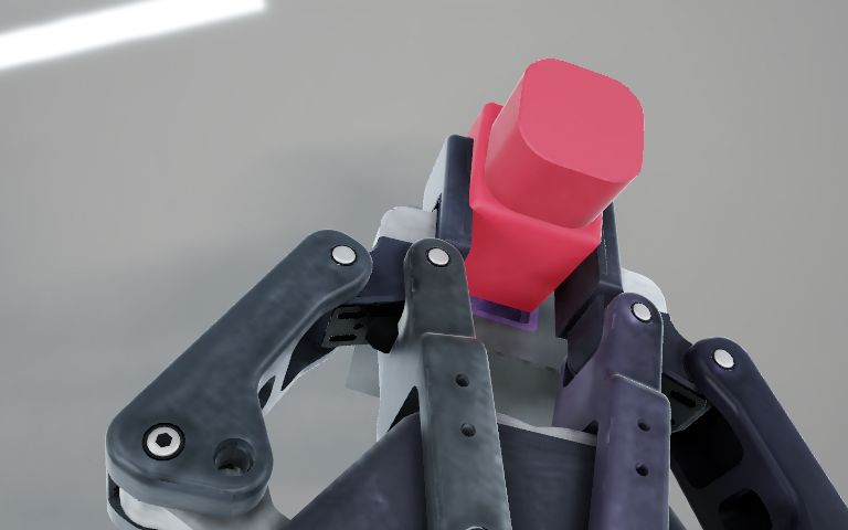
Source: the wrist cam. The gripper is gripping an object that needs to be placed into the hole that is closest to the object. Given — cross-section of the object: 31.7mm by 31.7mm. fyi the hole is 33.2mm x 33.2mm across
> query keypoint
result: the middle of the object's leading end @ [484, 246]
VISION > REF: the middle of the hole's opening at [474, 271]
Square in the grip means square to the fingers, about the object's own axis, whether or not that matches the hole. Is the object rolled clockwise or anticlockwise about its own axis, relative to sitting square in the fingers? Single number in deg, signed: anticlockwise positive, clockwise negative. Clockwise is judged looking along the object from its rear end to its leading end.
-1
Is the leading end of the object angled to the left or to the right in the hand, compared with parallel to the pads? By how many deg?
left, 1°
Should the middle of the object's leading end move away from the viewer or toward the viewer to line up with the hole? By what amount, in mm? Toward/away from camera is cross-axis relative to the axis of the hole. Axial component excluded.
toward, 0.6 mm
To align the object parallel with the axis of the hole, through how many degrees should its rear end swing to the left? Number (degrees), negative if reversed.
11
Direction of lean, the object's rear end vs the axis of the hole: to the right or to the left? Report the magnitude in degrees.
right, 11°
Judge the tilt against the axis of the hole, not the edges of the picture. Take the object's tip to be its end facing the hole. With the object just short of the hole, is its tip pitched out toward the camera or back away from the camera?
Back away from the camera
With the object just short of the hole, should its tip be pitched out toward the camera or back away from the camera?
Out toward the camera
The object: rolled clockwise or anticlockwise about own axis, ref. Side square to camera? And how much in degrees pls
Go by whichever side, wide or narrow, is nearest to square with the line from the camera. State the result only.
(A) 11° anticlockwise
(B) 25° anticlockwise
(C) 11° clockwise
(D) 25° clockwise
B
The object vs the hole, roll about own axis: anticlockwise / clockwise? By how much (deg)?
anticlockwise, 8°
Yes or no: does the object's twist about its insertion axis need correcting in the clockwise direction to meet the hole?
Yes
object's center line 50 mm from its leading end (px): [567, 139]
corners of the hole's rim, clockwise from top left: [428, 224], [535, 256], [528, 325], [405, 288]
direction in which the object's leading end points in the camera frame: [-0.29, 0.44, 0.85]
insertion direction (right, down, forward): [-0.22, 0.79, 0.57]
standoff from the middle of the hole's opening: 8.3 mm
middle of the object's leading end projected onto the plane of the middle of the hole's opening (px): [476, 270]
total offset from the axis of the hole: 0.7 mm
